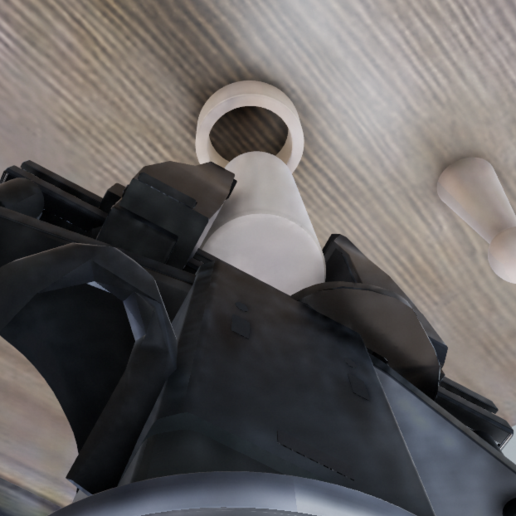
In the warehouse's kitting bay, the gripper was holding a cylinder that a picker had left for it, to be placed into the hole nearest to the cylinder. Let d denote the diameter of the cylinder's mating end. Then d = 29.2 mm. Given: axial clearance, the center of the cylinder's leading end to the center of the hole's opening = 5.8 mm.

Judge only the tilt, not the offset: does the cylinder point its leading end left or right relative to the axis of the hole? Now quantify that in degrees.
1° right

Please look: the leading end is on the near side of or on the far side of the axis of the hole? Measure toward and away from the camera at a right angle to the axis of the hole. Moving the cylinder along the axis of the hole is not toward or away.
far side

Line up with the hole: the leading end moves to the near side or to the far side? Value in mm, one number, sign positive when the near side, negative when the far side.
15

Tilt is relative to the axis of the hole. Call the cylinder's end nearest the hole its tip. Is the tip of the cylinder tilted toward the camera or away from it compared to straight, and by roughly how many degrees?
Away from the camera, 18°
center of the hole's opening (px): [249, 146]
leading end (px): [256, 189]
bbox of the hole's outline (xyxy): [207, 106, 292, 183]
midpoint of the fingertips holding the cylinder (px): [258, 248]
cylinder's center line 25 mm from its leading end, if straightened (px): [259, 226]
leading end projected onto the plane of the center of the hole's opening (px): [255, 181]
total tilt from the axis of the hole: 18°
